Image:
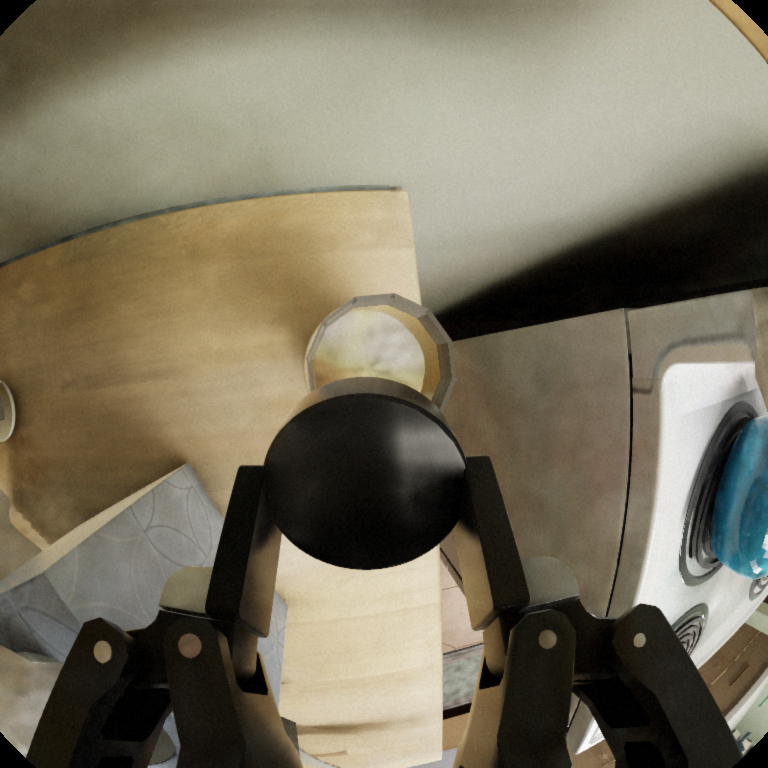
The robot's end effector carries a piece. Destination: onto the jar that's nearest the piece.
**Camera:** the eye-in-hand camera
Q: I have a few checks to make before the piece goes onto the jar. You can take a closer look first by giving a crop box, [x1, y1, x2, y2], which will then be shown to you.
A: [170, 230, 630, 690]
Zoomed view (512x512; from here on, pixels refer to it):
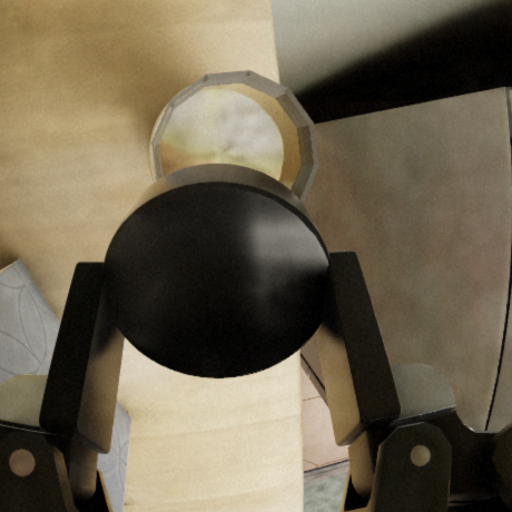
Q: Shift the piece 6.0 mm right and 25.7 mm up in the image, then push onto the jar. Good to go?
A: No. Swing the piece's tail end 7 deg right and 12 deg up in the image, pivoting on its leading end. Then make that move, and guide it straight on.
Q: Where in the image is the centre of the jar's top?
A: [238, 154]
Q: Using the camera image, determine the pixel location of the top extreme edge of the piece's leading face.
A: [216, 162]
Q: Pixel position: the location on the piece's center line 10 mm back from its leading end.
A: [217, 285]
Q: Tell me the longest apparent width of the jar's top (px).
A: 170
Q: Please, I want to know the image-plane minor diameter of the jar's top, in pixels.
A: 164
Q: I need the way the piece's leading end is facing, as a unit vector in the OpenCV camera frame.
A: [-0.04, -0.25, 0.97]
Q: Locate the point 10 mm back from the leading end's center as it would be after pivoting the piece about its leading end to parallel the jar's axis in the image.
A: [223, 276]
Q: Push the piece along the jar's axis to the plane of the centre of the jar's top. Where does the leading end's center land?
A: [214, 256]
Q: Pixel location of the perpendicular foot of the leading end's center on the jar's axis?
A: [243, 154]
